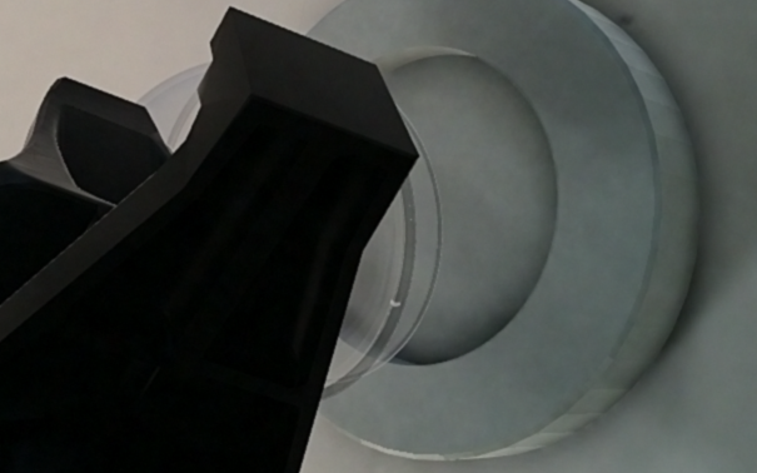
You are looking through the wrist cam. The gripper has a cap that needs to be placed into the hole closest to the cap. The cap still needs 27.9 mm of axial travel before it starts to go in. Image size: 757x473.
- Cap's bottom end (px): (308, 223)
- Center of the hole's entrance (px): (404, 201)
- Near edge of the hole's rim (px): (555, 224)
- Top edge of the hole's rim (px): (428, 45)
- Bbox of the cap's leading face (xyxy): [205, 67, 443, 383]
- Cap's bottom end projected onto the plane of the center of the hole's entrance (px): (377, 233)
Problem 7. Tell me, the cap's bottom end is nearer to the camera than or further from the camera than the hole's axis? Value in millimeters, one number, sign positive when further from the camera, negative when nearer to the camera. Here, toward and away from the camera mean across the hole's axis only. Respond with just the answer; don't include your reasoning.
7.1
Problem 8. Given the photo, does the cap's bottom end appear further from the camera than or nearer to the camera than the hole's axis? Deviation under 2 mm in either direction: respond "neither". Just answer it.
Further
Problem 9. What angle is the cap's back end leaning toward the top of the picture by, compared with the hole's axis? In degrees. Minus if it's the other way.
-6
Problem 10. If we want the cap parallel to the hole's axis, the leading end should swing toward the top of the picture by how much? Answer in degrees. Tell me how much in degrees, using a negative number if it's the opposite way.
-6
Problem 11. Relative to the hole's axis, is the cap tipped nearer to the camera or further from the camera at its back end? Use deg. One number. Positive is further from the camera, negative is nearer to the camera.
-1
